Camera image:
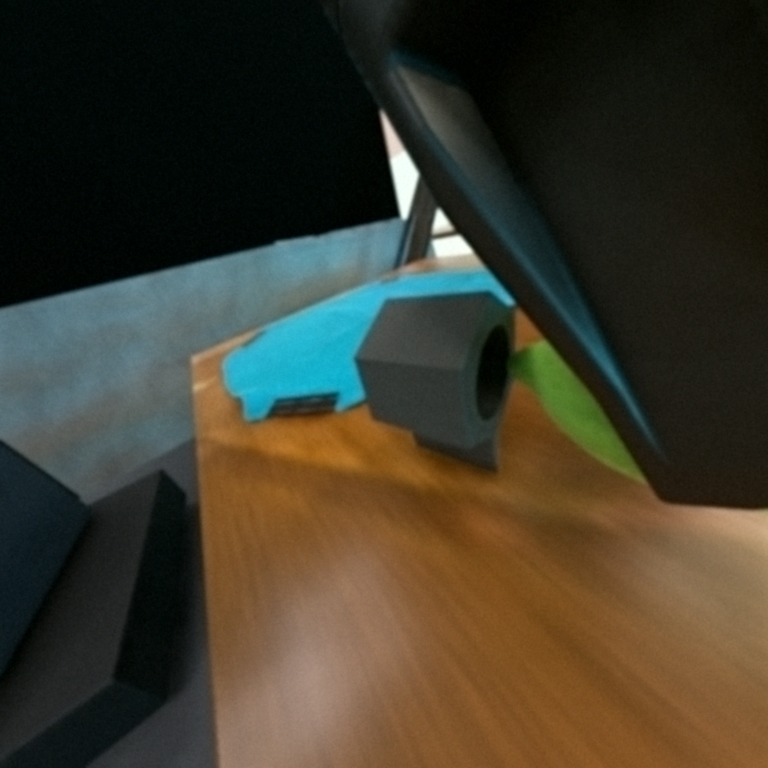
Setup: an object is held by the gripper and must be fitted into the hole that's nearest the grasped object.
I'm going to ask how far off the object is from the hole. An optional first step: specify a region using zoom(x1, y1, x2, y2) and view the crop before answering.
zoom(390, 290, 580, 480)
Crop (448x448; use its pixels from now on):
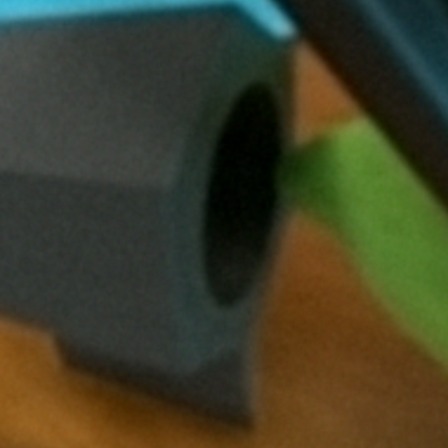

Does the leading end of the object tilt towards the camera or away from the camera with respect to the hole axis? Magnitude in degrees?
towards, 2.7 degrees

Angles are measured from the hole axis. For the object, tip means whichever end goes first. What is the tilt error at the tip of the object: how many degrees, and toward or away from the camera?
2.7° toward the camera

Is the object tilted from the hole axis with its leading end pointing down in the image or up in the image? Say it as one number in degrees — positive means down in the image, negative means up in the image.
-1.8

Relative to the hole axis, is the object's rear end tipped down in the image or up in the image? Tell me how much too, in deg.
down, 1.8 degrees

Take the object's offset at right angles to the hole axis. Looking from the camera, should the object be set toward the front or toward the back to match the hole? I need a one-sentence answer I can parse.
It should be set toward the front.

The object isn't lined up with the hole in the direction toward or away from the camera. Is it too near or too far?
Too far

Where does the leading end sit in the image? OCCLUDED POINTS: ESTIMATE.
[275, 171]

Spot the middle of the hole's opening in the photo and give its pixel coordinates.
[247, 197]

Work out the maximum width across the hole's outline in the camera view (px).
232 px

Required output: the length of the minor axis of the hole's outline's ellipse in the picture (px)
74 px

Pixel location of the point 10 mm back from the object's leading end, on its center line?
[365, 181]

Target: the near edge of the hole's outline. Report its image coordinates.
[204, 195]

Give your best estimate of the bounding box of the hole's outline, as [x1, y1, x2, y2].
[201, 80, 282, 308]

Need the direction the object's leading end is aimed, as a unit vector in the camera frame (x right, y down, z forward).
[-0.79, -0.17, 0.59]

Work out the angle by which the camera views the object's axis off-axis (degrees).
77.6 degrees

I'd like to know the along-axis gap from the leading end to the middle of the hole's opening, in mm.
1.5 mm

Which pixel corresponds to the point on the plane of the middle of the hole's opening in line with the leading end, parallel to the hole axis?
[263, 170]

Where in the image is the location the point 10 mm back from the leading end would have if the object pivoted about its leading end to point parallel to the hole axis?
[365, 179]
